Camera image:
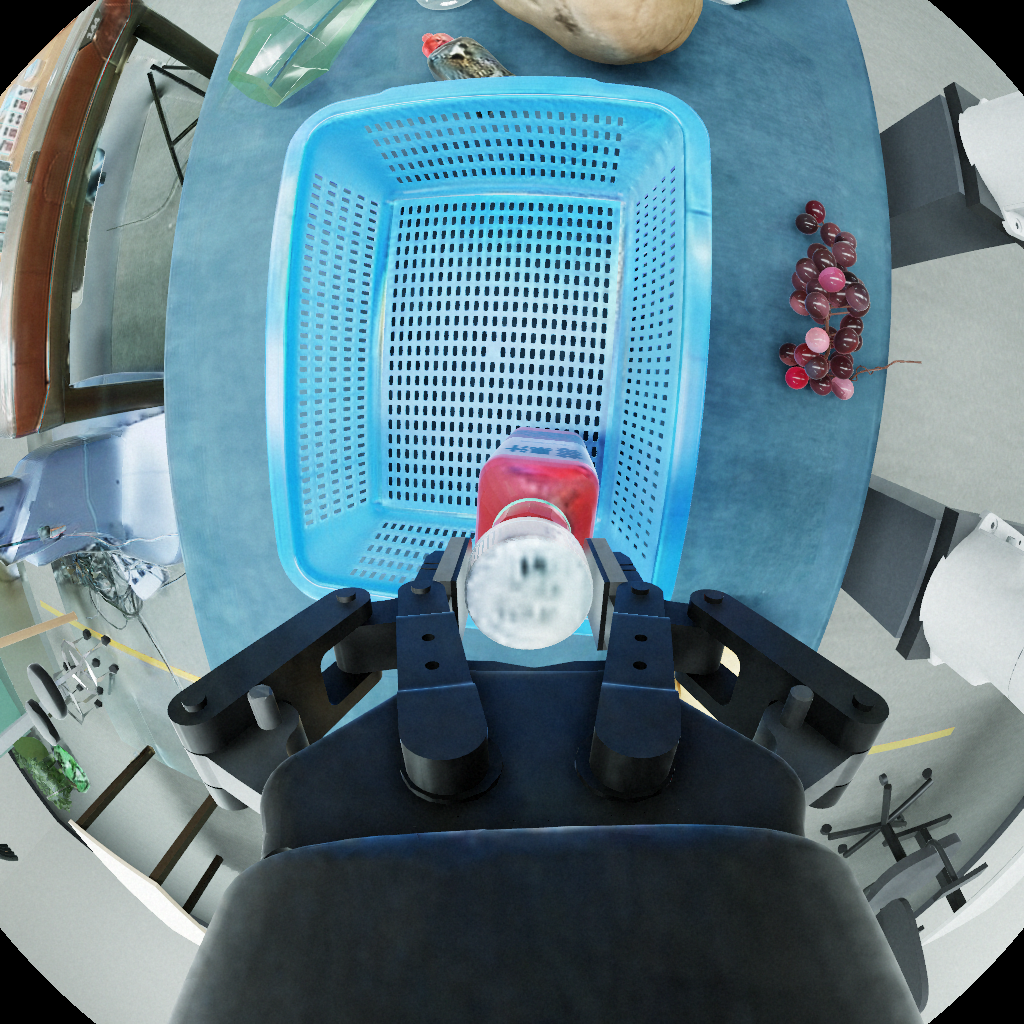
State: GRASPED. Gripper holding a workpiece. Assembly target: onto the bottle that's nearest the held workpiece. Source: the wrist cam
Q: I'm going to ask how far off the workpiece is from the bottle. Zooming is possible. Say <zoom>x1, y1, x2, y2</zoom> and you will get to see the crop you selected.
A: <zoom>400, 420, 640, 660</zoom>
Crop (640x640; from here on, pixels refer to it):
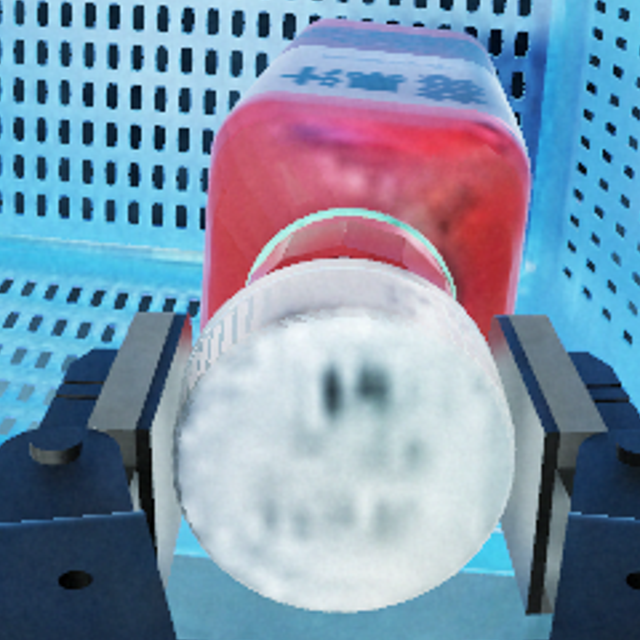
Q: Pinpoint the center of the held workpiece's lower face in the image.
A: (340,411)
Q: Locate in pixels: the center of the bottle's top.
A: (341,356)
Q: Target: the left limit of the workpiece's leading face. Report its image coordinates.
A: (181,386)
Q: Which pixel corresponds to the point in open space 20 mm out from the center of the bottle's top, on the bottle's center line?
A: (329,413)
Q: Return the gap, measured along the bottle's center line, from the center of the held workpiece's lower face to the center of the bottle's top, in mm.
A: 28.6 mm
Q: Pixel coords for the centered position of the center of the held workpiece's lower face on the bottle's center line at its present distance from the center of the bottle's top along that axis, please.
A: (324,441)
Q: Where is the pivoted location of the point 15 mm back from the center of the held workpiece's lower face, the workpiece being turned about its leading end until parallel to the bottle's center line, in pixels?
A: (330,466)
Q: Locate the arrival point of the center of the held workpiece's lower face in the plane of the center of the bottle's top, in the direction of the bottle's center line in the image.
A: (355,329)
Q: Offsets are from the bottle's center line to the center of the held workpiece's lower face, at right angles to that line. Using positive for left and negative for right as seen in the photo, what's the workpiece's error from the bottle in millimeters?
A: -1.3 mm
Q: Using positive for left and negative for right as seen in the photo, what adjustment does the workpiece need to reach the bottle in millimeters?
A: +1.3 mm
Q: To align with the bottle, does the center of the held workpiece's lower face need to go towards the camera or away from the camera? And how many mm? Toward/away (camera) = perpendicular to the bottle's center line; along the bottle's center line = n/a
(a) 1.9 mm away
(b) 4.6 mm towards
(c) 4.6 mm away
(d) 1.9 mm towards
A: c
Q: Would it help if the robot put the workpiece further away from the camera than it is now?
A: Yes
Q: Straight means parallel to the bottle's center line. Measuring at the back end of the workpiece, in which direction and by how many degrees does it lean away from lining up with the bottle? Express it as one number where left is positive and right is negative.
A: -6°
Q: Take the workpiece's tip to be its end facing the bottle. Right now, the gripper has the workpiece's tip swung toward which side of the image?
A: Left
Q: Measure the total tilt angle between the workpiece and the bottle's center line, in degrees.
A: 6°
